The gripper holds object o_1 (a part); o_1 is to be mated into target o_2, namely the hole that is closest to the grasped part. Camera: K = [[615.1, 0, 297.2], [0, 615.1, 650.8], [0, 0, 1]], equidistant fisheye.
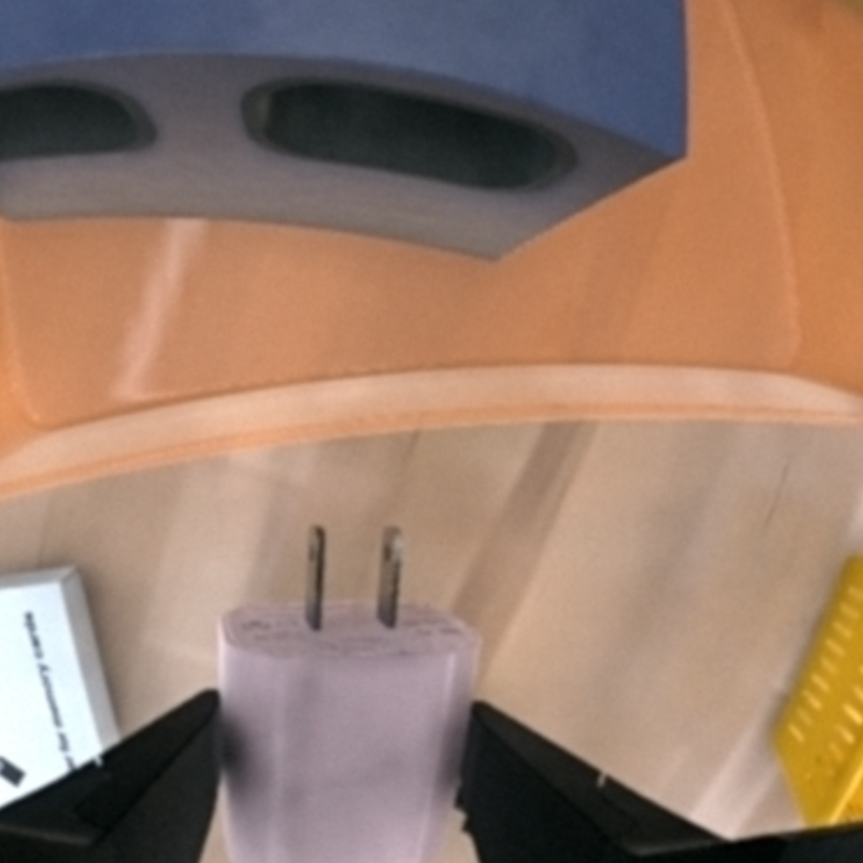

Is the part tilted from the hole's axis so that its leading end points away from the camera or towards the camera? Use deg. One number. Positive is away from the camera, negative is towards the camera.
+3
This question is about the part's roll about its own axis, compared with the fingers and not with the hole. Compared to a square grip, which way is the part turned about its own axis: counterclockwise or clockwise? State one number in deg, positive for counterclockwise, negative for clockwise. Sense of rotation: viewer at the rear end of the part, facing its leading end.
-13
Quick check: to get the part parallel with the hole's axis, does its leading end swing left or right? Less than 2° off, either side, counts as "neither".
right
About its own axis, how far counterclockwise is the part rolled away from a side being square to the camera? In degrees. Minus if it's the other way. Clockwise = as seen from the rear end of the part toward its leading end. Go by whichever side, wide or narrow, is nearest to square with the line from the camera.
-17
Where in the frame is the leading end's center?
[355, 525]
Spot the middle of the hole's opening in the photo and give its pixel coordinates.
[407, 139]
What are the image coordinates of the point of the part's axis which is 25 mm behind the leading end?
[346, 671]
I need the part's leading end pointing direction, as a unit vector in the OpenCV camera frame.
[0.04, -0.94, -0.35]
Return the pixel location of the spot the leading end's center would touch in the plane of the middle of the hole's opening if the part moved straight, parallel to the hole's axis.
[411, 140]
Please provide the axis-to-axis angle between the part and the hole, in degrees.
7
